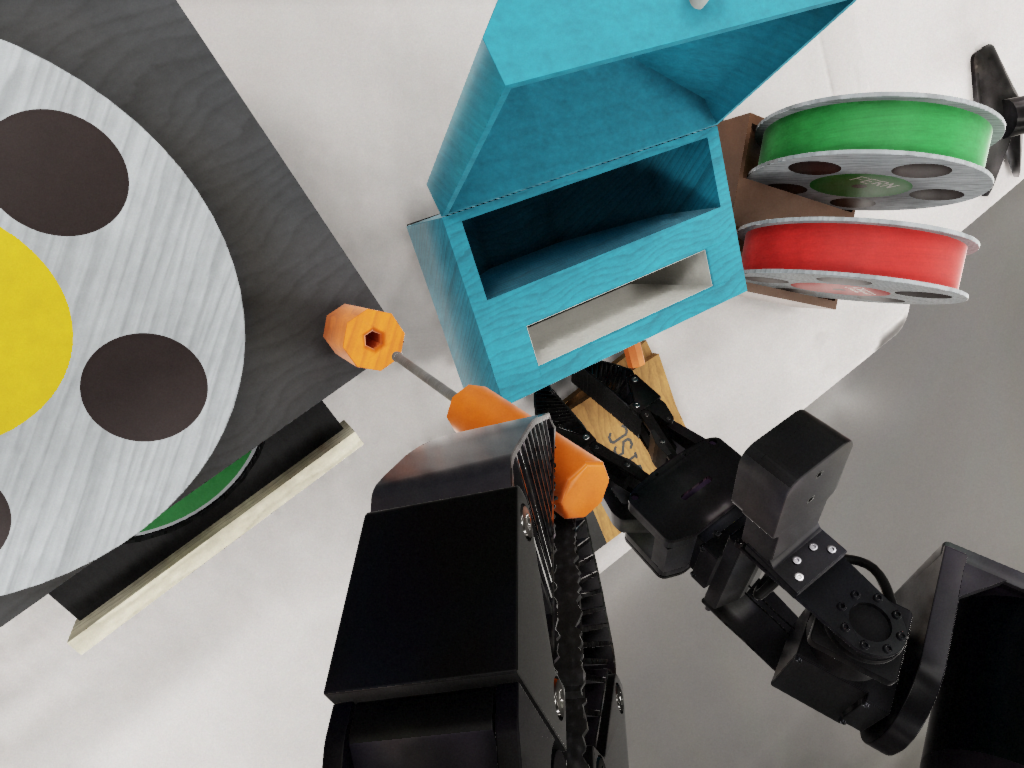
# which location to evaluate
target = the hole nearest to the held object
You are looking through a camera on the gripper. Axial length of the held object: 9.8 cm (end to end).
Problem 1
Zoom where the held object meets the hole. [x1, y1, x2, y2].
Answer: [340, 310, 450, 420]
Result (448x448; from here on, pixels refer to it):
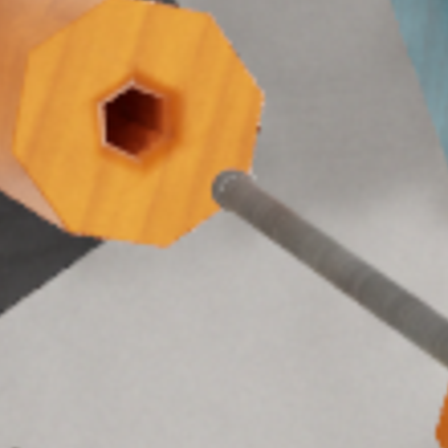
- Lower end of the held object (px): (223, 183)
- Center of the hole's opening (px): (141, 122)
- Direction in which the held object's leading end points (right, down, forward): [-0.57, -0.34, 0.74]
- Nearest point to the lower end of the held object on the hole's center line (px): (208, 149)
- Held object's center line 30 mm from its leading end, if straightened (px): (334, 231)
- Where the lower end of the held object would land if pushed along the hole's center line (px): (155, 153)

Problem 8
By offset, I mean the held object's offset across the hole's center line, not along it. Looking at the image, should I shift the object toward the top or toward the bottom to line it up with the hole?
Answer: Shift it toward the top of the image.

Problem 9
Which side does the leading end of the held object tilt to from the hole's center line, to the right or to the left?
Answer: Left

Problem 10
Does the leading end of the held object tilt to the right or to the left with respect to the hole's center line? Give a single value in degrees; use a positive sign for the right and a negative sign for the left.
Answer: -9.7

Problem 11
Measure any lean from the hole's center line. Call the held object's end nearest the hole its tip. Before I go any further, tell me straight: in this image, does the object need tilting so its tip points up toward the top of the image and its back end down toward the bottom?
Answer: No
